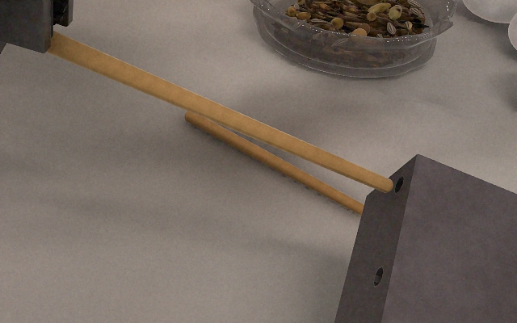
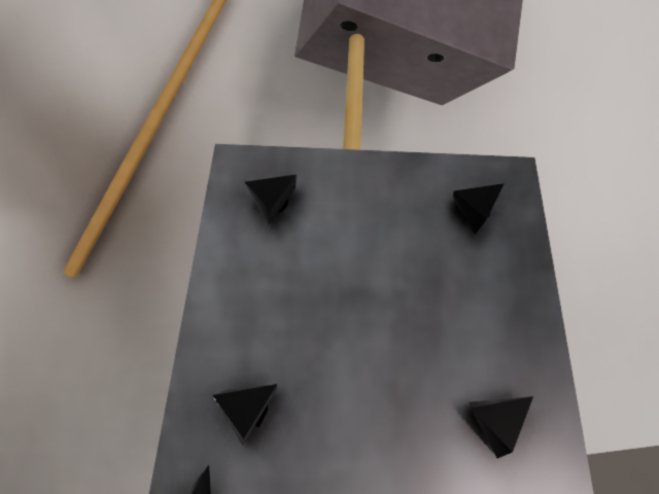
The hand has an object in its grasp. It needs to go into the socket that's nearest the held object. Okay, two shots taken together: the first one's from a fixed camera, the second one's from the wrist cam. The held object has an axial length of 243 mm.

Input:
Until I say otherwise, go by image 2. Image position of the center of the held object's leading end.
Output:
[357, 36]
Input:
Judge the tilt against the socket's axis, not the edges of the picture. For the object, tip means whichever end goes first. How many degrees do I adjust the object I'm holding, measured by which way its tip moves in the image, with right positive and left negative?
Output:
5.5°
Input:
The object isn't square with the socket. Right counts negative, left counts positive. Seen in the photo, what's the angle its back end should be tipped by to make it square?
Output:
5.5°
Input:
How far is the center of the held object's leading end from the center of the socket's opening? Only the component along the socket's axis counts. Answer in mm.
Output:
3 mm
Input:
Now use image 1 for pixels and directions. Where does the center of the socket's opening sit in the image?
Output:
[399, 184]
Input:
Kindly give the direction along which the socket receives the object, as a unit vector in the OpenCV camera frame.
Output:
[0.93, 0.37, 0.05]
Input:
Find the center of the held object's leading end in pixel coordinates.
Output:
[390, 187]
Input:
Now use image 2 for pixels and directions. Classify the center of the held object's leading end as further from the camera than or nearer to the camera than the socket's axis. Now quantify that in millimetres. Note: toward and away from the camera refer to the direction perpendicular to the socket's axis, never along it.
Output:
0 mm
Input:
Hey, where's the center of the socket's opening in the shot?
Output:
[348, 26]
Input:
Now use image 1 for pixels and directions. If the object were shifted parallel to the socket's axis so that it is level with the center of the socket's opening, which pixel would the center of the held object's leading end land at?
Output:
[399, 190]
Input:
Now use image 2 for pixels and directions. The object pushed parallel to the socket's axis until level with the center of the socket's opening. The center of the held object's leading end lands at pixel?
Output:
[358, 27]
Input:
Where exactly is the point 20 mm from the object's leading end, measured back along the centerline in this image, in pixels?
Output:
[354, 93]
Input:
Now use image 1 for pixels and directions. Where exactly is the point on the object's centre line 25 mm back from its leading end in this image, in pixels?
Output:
[324, 159]
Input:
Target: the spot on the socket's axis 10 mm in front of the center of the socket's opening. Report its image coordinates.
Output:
[372, 173]
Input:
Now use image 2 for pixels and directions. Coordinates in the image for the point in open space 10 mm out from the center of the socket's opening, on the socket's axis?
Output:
[344, 55]
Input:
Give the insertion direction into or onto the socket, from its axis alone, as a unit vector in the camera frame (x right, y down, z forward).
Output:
[0.15, -0.98, 0.09]
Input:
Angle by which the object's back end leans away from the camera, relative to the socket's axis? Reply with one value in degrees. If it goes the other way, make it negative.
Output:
-6.5
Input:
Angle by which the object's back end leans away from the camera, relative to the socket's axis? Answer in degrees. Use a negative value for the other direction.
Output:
-6.5
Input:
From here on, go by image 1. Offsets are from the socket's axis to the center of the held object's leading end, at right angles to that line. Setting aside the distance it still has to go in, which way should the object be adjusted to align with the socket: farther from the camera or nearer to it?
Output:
Farther
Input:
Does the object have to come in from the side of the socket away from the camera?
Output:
No
